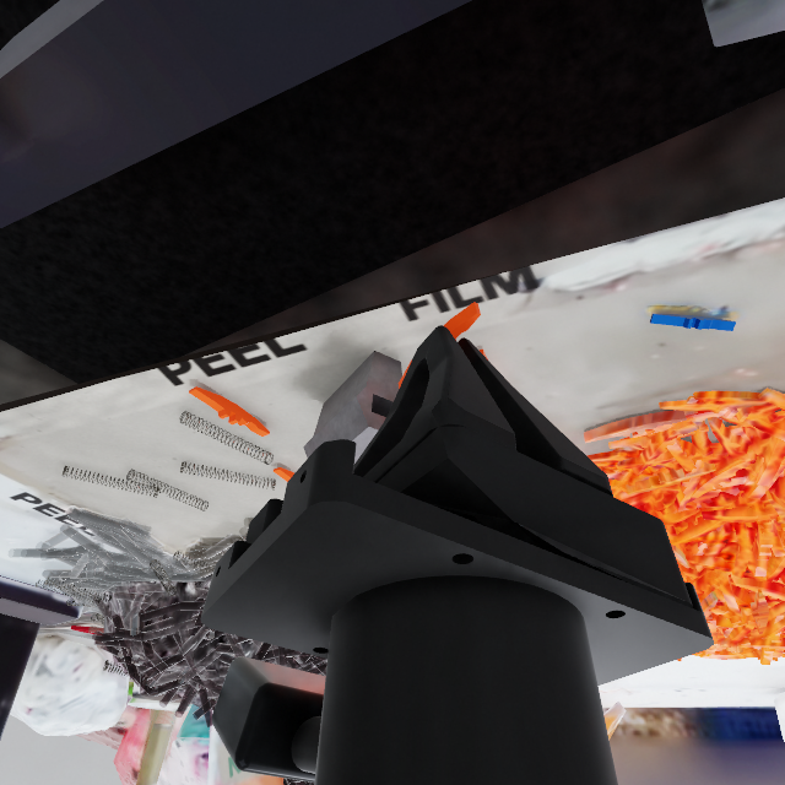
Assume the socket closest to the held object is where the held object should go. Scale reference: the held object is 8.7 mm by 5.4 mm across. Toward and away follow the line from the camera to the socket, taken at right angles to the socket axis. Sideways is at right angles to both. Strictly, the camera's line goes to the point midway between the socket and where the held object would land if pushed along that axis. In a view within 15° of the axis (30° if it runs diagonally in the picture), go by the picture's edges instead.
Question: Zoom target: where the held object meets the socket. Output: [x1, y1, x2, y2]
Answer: [330, 350, 460, 480]
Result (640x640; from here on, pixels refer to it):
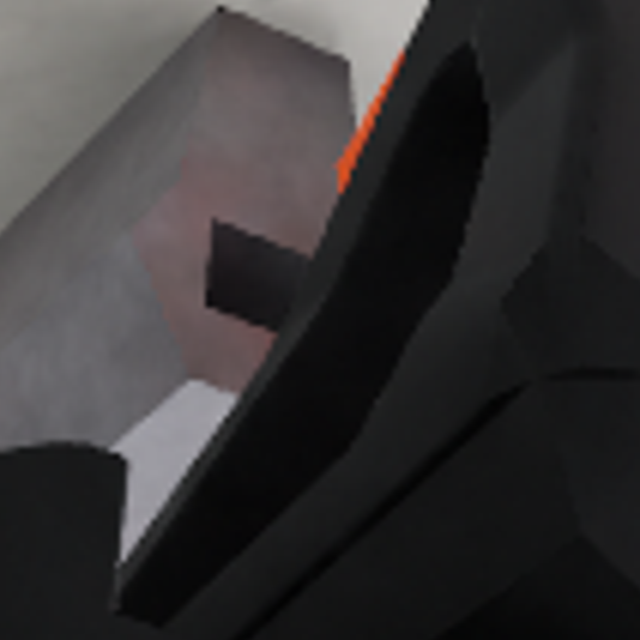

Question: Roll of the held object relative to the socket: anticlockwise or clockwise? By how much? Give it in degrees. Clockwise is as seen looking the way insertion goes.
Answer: 5° anticlockwise

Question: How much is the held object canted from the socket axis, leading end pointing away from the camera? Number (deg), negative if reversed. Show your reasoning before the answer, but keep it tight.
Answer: If it were straight, the held object would be seen about 46° from end-on
It's seen about 51° from end-on
Its rear end leans 51 - 46 = 5° further from the camera, so its leading end points nearer to the camera
So: -5

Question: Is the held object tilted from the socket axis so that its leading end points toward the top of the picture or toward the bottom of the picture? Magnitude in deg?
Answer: 3° down

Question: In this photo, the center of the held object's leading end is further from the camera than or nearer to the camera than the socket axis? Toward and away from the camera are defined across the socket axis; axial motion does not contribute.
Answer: nearer

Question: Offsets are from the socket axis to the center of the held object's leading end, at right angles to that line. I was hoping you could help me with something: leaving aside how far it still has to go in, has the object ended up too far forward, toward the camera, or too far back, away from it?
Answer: forward
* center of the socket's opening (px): (270, 285)
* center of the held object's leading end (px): (346, 195)
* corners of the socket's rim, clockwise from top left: (211, 217), (334, 266), (330, 354), (204, 306)
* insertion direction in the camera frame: [-0.53, 0.47, 0.70]
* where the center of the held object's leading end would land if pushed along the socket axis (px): (230, 297)
